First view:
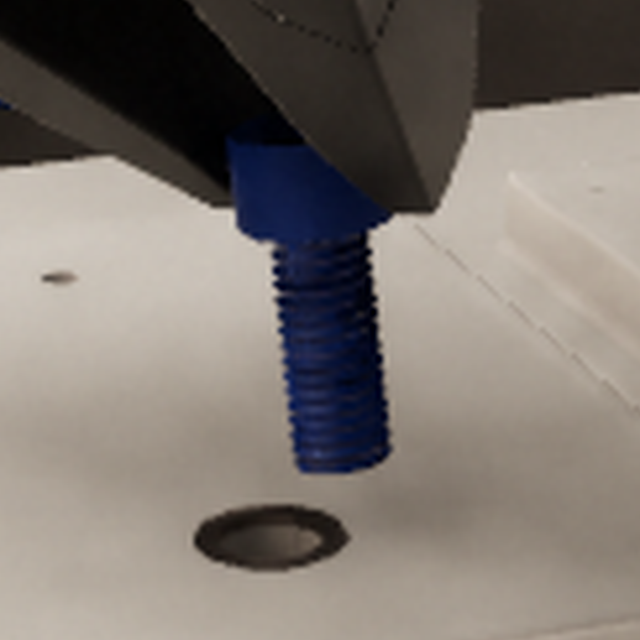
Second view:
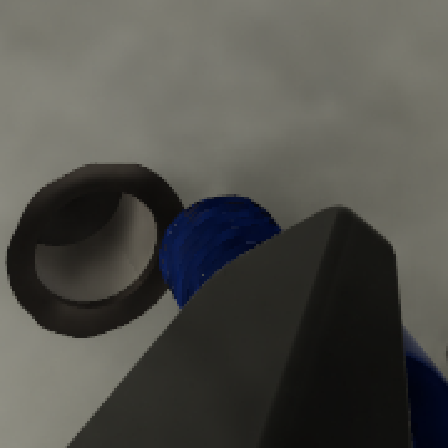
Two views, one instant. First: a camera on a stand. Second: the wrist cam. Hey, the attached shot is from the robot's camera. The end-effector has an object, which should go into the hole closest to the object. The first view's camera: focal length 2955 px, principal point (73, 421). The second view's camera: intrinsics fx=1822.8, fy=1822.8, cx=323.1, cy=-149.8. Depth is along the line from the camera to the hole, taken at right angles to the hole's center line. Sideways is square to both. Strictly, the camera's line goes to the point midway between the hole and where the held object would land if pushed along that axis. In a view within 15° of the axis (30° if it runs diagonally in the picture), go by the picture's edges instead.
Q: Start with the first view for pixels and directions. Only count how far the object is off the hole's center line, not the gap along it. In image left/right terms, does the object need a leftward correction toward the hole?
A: Yes
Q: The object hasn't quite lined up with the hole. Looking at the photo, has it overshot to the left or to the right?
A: It has overshot to the right.
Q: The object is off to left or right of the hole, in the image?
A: Right
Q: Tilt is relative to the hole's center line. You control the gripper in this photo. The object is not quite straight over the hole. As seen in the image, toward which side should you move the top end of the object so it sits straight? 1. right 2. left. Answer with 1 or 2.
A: 1
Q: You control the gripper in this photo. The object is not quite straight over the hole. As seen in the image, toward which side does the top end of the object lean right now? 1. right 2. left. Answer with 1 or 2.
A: 2
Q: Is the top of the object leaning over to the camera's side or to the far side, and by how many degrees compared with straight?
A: To the far side, 3 degrees.
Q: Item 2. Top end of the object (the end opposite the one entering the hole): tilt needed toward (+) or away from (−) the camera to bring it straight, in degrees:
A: 3°
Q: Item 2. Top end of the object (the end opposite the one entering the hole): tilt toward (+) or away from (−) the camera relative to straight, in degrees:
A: -3°
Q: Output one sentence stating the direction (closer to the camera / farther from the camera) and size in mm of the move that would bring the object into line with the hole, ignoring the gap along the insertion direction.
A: Move it 3.7 mm closer to the camera.
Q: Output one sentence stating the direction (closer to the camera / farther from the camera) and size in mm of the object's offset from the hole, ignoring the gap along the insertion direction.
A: The object is 3.7 mm farther from the camera.
